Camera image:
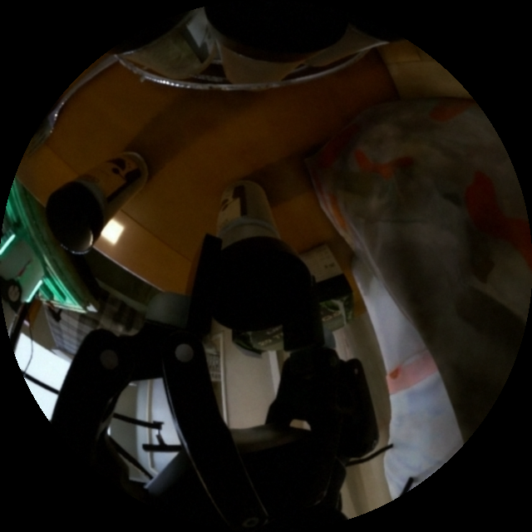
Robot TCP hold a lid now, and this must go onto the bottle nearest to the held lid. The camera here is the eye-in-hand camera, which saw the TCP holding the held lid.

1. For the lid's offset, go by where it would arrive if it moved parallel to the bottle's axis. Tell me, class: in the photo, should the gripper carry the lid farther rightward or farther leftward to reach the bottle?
It should carry it farther leftward.
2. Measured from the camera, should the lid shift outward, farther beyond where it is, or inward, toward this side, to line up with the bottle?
Outward
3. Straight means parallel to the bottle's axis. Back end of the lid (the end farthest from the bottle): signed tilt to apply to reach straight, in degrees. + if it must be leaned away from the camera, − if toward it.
9°
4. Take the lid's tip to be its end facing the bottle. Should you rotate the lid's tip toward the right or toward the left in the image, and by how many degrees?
Toward the right, 7°
